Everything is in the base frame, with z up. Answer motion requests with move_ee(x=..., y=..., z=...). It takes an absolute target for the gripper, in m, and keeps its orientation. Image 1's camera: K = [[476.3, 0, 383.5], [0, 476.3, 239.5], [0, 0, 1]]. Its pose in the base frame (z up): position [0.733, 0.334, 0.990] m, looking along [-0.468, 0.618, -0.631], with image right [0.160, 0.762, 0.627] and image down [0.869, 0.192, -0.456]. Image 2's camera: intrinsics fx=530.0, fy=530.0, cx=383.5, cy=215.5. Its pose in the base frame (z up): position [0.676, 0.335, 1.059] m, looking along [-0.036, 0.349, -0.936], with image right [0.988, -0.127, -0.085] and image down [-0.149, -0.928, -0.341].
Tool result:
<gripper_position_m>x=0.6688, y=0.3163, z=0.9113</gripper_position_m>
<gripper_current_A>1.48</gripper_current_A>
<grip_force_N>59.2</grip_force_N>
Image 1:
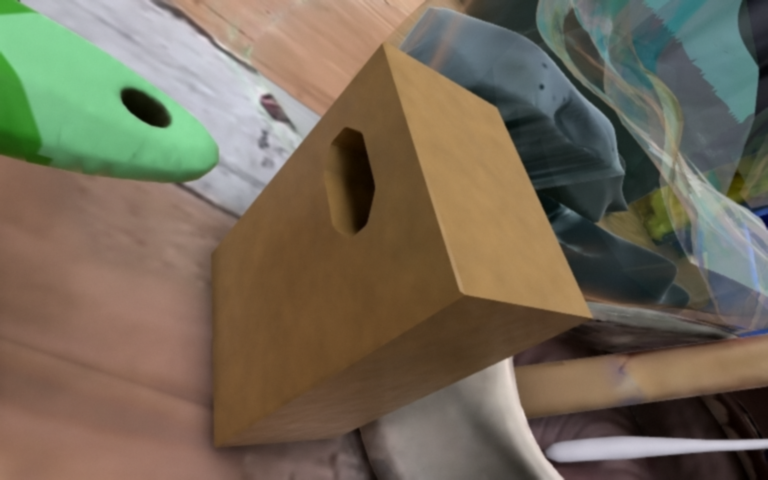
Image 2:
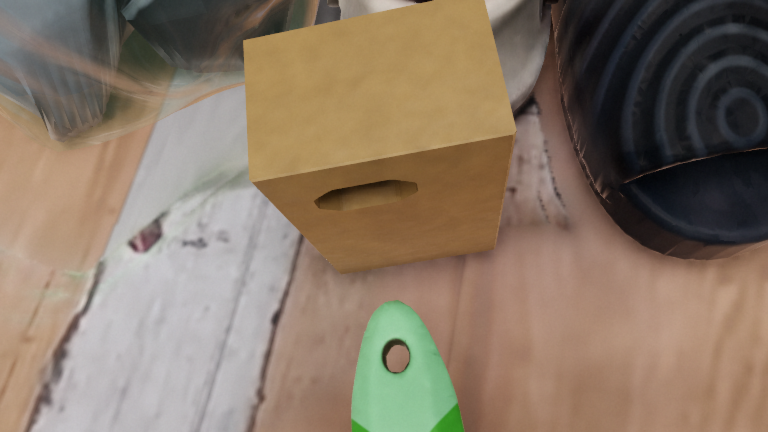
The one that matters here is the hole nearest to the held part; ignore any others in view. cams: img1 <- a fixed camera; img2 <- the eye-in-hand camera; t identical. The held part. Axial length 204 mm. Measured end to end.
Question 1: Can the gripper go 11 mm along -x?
move_ee(x=0.6578, y=0.3163, z=0.9113)
